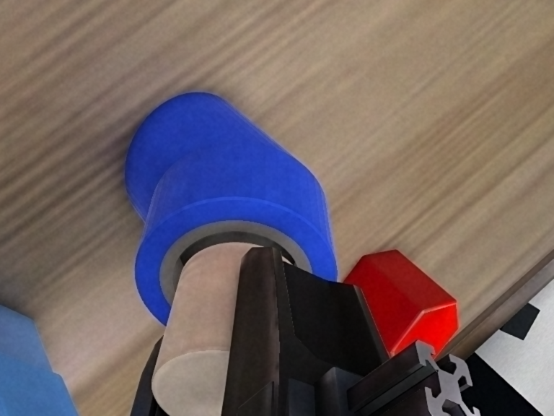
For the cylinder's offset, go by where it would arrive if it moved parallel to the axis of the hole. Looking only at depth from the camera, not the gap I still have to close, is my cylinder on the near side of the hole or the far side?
It's on the near side.

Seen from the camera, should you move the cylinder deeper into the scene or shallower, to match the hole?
Deeper

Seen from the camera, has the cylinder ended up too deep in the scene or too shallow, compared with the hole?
Too shallow

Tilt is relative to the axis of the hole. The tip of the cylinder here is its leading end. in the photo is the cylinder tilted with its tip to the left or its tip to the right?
right

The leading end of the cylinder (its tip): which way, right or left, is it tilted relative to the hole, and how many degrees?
Right, 5°

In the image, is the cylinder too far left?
No

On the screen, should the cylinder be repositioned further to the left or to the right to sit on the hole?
It should be repositioned further to the left.

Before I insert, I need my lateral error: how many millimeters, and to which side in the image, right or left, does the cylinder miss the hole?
1.4 mm, right

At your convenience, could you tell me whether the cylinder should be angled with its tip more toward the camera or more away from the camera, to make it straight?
Away

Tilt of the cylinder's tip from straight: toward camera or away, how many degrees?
Toward, 4°

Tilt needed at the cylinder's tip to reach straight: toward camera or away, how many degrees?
Away, 4°
